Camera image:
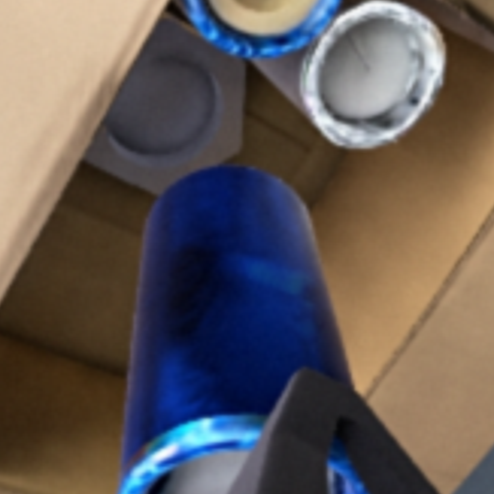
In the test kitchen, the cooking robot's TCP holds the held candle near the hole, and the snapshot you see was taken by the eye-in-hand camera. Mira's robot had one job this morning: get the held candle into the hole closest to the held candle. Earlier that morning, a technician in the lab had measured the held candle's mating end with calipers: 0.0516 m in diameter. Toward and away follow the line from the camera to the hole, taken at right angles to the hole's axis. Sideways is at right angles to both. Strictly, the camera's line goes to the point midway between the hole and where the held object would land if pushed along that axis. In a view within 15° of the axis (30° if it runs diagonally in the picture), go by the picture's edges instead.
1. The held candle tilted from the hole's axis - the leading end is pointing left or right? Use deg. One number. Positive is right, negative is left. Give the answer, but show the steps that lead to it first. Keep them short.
Leading end at (228, 236)
50 mm back along its center line: (235, 338)
If it were straight, that would be at (280, 329)
The difference has a component of 43.4 px left
At about 3.94 px/mm, that's 43.4 / 3.94 = 11.0 mm
Its back end leans asin(11.0 / 50) = 13° that way, so its leading end points right
So: 13
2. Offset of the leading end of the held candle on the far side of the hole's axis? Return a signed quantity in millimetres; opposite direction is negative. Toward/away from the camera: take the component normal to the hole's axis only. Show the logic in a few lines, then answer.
Leading end at (228, 236), hole at (163, 111)
Gap along the axis ≈ 107.0 mm
Pushed straight in, it lands at (163, 116)
Its miss has a component of 4.2 px farther from the camera
Scale that way ≈ 2.14 px/mm
Offset = 4.2 / 2.14 = 2.0 mm
So: 2.0
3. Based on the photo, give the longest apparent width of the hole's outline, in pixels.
123 px
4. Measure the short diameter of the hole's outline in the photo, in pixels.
113 px
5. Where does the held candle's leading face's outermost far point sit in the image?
(260, 296)
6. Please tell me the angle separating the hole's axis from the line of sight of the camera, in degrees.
23°
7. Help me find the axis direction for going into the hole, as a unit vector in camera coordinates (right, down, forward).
[-0.30, -0.28, 0.91]
